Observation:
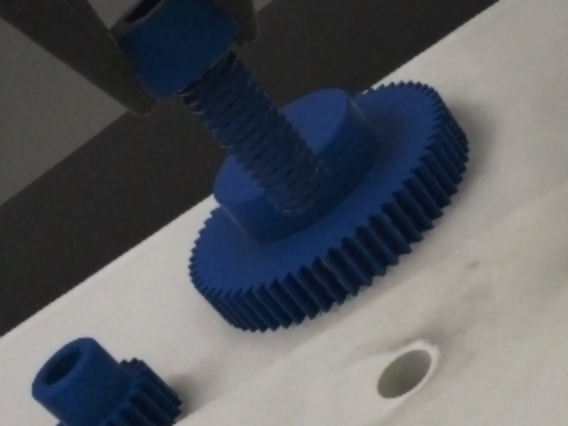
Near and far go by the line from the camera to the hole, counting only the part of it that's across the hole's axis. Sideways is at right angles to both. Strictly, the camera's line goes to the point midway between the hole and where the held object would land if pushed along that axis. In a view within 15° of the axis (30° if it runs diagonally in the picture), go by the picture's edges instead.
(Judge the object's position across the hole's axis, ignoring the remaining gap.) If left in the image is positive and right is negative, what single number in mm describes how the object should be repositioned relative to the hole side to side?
+5.0 mm
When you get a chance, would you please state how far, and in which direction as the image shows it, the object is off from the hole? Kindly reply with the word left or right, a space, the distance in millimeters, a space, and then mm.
right 5.0 mm
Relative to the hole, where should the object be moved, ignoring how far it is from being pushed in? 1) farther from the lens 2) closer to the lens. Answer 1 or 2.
1
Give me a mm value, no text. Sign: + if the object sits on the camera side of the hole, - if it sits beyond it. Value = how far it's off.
5.2
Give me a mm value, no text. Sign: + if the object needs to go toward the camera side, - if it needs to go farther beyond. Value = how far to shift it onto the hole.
-5.2
